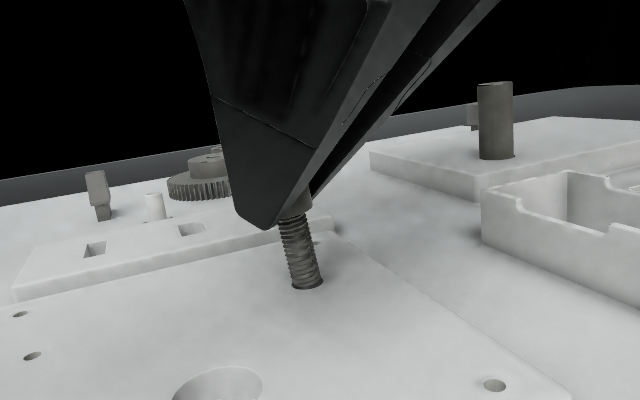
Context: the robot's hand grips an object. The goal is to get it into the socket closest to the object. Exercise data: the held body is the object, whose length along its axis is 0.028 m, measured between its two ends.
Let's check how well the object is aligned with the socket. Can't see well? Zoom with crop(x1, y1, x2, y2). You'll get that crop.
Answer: crop(240, 190, 390, 340)
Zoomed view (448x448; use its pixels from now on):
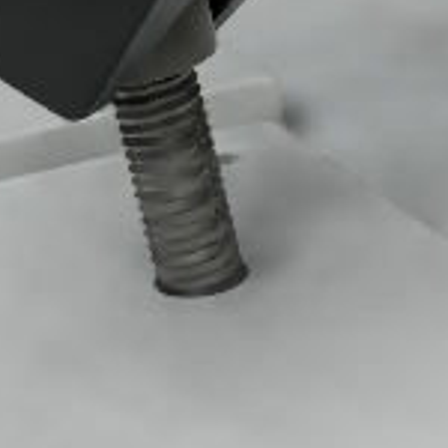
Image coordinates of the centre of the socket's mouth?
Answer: [201, 275]
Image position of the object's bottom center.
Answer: [199, 269]
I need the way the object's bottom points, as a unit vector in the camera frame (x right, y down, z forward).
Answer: [0.22, 0.95, 0.25]
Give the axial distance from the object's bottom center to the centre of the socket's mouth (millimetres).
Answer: 1.5 mm
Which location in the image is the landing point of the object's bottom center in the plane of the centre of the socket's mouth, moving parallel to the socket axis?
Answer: [201, 284]
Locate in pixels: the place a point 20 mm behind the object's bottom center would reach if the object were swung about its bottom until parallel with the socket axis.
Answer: [171, 62]
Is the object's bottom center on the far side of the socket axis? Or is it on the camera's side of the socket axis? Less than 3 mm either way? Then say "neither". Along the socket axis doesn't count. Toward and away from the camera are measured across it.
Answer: neither
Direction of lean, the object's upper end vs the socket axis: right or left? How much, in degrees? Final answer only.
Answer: Left, 5.8°
